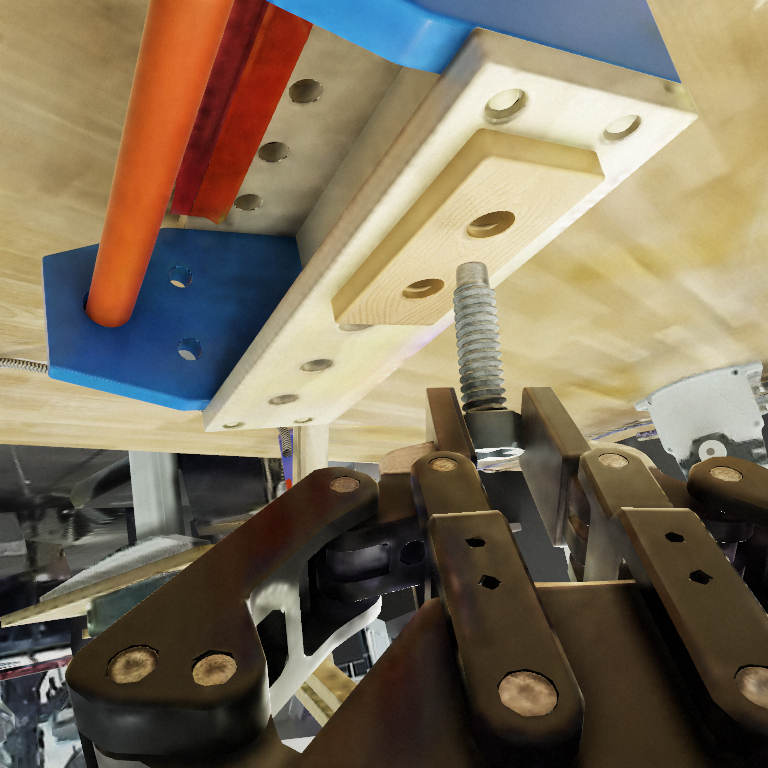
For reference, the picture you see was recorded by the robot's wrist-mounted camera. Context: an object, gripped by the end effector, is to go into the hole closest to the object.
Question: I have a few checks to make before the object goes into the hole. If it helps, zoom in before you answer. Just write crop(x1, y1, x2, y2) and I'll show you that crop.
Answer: crop(370, 170, 650, 450)
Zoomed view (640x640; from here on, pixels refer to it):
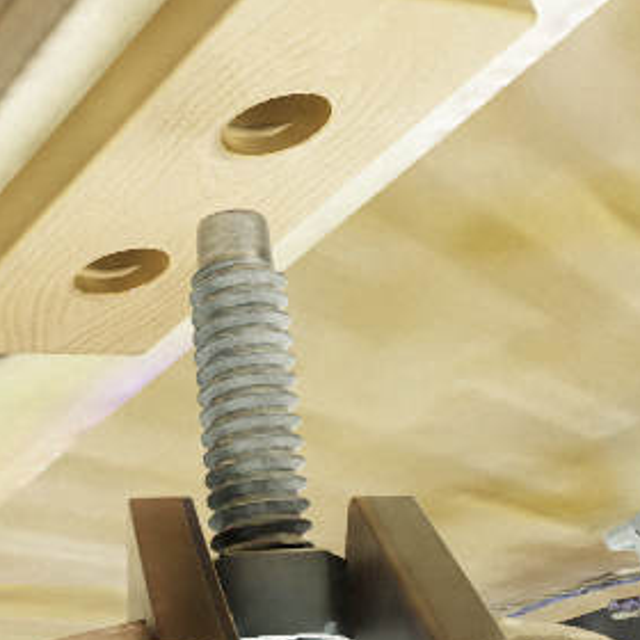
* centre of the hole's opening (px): (277, 127)
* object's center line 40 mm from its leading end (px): (262, 553)
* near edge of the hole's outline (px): (270, 99)
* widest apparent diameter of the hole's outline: 115 px
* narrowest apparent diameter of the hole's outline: 54 px
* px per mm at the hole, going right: 8.5
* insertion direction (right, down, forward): [-0.21, -0.93, 0.31]
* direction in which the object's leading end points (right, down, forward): [-0.05, -0.96, 0.28]
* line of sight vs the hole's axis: 62°
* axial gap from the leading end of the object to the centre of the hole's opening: 11 mm
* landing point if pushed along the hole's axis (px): (208, 139)
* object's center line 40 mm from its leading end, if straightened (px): (322, 542)
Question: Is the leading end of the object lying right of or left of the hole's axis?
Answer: left
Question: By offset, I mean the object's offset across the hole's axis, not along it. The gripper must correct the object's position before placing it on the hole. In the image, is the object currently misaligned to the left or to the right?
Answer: To the left
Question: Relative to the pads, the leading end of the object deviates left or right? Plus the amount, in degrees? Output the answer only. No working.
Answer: left, 1°
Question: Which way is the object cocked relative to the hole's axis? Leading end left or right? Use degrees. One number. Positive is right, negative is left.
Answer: 9
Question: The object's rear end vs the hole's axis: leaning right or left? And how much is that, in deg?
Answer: left, 9°
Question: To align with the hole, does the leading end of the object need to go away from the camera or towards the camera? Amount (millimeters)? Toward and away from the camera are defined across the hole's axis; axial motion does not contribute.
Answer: away, 2 mm
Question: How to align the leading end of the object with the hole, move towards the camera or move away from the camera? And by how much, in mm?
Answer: away, 2 mm
